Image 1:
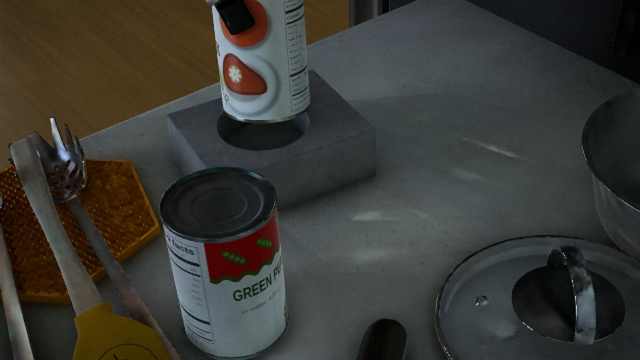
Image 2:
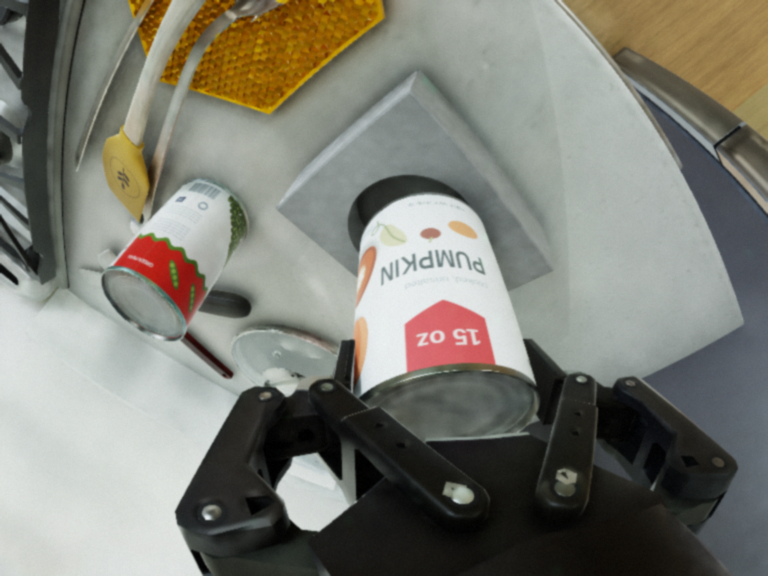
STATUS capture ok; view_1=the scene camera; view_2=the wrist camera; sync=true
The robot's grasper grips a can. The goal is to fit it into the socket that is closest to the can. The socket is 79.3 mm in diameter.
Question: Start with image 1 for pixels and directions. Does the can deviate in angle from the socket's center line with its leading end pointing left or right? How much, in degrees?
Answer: left, 1°
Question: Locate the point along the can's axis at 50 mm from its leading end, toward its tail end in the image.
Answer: [262, 50]
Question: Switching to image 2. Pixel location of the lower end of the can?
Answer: [423, 247]
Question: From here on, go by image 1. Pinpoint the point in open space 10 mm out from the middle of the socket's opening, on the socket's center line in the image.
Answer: [261, 113]
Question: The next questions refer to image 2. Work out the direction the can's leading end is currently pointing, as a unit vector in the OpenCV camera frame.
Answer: [-0.01, -0.68, 0.74]
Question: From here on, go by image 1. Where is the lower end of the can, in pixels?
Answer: [266, 107]
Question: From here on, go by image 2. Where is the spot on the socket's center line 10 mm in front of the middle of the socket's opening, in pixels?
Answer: [409, 242]
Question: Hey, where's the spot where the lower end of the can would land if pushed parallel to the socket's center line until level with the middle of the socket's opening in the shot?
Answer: [425, 235]
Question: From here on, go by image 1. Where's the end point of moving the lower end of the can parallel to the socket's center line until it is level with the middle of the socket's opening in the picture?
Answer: [267, 117]
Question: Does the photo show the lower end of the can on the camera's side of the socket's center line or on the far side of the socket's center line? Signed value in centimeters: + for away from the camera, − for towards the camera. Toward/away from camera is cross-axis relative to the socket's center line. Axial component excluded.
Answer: 0.7
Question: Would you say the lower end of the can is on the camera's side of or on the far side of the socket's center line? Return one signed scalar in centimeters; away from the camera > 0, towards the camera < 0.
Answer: 0.7
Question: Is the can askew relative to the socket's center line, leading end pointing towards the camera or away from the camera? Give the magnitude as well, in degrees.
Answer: towards, 11°
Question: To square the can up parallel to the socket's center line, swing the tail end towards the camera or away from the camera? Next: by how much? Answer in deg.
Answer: towards, 11°
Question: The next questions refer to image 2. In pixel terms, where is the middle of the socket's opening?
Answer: [411, 232]
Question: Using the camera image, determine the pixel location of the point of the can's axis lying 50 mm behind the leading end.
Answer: [432, 308]
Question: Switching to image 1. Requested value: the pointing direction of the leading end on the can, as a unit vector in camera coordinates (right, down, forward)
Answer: [0.05, 0.89, 0.45]
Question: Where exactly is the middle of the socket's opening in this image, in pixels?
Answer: [262, 123]
